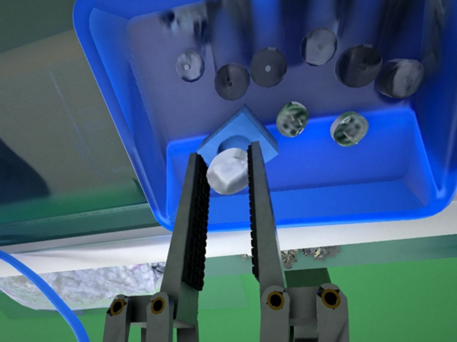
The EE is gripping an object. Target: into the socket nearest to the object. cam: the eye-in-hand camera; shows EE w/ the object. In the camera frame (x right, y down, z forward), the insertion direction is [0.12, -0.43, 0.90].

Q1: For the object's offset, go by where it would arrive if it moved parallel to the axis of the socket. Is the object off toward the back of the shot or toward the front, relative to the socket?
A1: Toward the front
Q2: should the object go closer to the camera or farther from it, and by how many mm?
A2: farther from the camera, 4.6 mm
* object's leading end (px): [231, 166]
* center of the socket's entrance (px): [235, 152]
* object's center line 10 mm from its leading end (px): [229, 173]
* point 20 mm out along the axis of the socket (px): [232, 162]
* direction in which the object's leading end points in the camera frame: [0.13, -0.43, 0.89]
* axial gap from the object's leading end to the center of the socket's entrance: 37.7 mm
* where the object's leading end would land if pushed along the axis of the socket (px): [236, 146]
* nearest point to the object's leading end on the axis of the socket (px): [230, 172]
